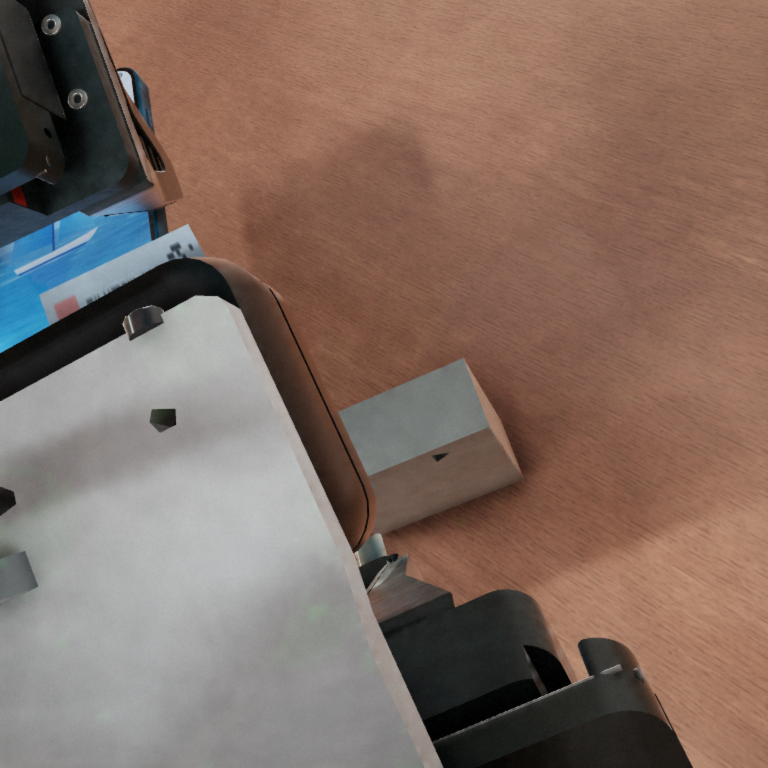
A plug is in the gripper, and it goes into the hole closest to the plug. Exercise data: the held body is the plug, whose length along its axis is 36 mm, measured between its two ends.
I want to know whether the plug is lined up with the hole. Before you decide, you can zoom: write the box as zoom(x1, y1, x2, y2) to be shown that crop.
zoom(280, 460, 460, 640)
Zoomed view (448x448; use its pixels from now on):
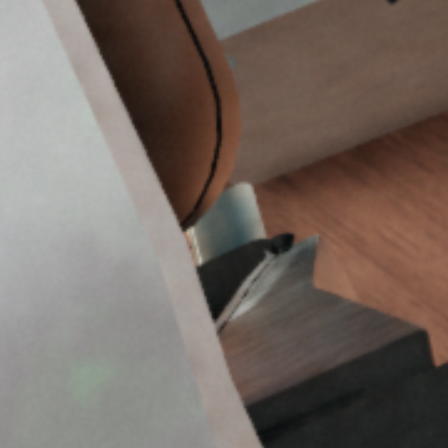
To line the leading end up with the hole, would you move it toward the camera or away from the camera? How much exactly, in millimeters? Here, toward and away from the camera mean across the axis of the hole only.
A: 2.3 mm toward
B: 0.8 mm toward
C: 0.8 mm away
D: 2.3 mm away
D
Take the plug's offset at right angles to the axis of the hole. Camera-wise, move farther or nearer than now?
Farther
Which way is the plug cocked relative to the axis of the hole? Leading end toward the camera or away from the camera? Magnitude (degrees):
Away, 13°
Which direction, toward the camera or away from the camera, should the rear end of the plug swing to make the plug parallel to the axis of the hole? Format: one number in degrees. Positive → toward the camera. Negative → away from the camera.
-13
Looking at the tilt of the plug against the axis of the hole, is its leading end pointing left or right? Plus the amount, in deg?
0°
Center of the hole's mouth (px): (186, 77)
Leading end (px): (217, 198)
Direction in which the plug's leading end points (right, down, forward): [-0.25, -0.72, 0.65]
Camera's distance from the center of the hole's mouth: 21.8 cm
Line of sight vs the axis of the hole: 69°
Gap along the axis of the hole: 15.4 mm
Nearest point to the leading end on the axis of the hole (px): (221, 204)
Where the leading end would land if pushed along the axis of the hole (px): (181, 71)
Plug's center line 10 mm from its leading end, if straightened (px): (241, 286)
